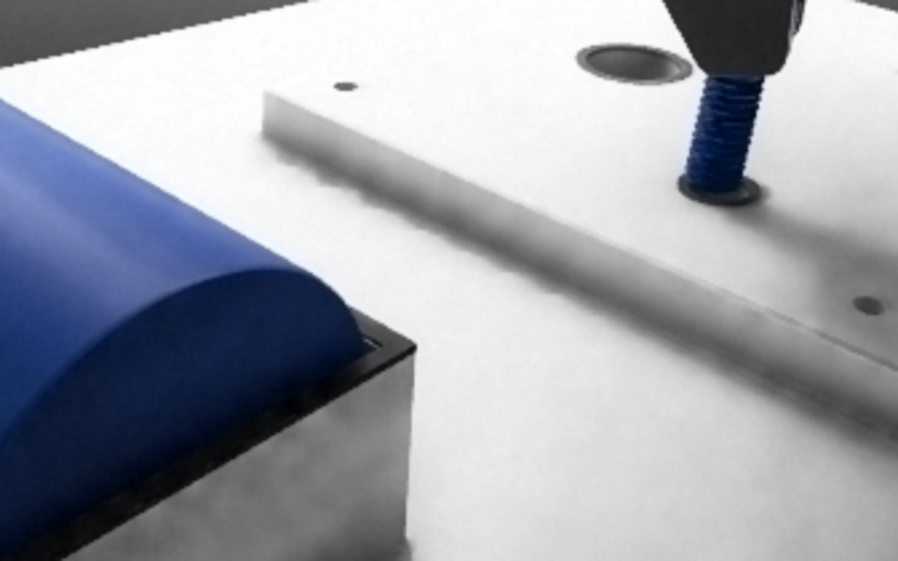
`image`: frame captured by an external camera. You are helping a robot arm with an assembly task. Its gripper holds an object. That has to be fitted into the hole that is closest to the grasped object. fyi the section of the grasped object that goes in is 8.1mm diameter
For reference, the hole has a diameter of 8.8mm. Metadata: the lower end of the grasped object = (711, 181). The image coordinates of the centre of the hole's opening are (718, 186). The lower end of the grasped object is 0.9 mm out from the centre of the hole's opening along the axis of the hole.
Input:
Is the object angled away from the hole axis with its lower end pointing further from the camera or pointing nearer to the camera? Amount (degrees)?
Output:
Nearer, 1.0 degrees
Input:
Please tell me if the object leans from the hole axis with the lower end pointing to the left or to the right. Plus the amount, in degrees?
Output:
Left, 4.9 degrees
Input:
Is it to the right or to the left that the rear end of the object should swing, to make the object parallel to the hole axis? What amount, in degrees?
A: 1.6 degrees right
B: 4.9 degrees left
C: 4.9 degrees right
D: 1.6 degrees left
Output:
B
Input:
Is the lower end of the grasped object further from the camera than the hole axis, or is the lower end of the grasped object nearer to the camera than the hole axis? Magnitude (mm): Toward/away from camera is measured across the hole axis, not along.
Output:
Nearer, 0.7 mm
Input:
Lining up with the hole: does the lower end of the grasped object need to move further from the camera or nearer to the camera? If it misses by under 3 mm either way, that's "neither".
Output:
neither
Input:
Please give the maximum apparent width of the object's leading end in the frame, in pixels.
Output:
59 px
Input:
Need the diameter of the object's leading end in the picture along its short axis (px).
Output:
24 px
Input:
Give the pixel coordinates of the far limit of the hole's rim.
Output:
(720, 173)
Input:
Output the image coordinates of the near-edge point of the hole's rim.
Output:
(716, 201)
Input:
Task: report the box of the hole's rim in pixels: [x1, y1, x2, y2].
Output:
[687, 172, 749, 201]
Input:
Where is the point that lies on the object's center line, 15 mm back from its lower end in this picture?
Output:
(734, 82)
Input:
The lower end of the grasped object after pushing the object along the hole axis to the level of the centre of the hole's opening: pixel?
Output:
(710, 188)
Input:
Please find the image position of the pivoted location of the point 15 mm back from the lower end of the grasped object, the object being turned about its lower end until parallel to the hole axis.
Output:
(724, 81)
